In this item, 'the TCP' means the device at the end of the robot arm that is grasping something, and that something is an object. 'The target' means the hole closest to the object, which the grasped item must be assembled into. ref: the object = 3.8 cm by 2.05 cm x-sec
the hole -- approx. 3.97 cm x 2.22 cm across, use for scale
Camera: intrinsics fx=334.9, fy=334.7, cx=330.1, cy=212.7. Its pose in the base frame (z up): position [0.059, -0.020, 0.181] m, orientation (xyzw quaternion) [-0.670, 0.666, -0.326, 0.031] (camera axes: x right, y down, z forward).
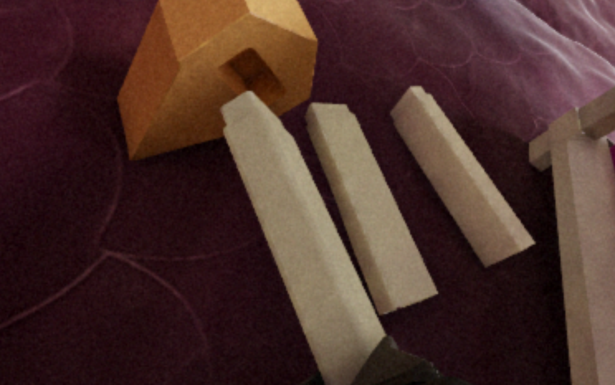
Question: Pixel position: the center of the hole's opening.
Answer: x=254, y=82

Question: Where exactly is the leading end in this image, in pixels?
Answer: x=253, y=116

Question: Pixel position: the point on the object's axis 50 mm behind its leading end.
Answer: x=293, y=207

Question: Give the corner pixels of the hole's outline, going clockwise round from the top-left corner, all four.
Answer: x=212, y=70, x=251, y=44, x=289, y=92, x=256, y=112

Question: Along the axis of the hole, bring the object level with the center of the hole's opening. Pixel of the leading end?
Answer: x=238, y=77

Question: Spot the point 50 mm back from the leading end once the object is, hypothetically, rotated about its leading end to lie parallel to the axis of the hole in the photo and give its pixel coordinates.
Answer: x=287, y=206

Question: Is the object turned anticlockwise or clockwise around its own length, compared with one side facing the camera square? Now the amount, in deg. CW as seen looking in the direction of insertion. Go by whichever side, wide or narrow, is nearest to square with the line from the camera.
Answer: anticlockwise, 16°

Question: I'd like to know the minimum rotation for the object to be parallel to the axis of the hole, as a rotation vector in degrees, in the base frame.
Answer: [-1, 3, -4]

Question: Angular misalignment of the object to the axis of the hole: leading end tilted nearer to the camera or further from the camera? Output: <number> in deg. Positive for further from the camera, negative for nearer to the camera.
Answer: -4

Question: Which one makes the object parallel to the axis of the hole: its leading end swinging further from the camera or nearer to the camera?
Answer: further

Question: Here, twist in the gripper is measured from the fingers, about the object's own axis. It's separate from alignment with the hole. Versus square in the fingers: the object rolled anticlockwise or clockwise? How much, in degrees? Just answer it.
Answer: clockwise, 1°

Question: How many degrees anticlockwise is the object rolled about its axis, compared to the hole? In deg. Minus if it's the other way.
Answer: -1

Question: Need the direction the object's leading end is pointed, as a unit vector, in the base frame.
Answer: [0.93, 0.37, 0.05]

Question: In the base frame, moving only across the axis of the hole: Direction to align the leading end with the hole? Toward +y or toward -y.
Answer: -y

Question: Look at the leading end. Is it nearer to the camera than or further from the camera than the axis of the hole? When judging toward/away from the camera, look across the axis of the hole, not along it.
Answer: nearer

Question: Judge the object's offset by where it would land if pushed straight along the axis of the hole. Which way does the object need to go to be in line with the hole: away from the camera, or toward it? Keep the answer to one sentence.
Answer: It needs to go away from the camera.
